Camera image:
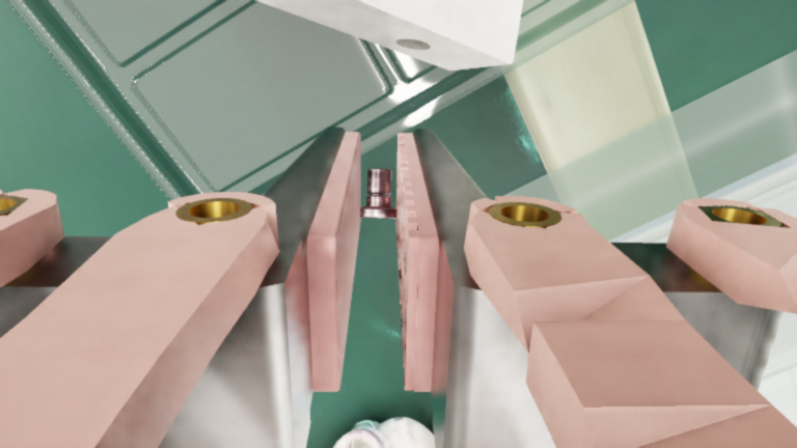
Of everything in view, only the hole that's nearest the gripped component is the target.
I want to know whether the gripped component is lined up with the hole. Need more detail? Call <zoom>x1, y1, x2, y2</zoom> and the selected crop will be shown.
<zoom>280, 10, 530, 260</zoom>
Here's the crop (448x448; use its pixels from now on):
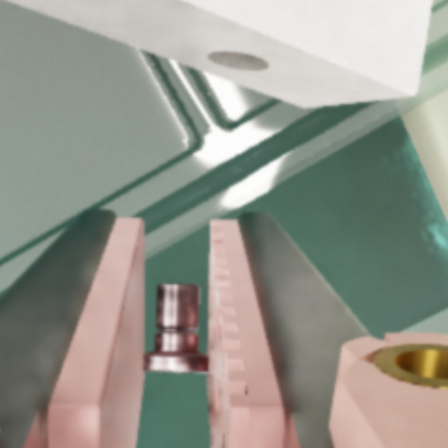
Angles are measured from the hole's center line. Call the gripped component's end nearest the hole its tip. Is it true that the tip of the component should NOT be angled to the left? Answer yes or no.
yes
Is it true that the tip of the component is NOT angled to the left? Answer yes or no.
no
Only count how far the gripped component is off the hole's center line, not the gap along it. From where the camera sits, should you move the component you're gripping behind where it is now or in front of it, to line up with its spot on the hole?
In front
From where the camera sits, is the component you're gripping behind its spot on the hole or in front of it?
Behind
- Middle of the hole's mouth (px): (238, 61)
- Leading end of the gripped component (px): (178, 285)
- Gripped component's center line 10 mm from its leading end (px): (176, 369)
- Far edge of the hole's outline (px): (236, 69)
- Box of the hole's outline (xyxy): [207, 51, 269, 70]
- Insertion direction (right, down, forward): [0.15, -0.99, -0.07]
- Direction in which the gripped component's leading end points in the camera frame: [0.03, -1.00, 0.00]
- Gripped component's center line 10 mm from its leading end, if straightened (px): (166, 368)
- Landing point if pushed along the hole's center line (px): (211, 64)
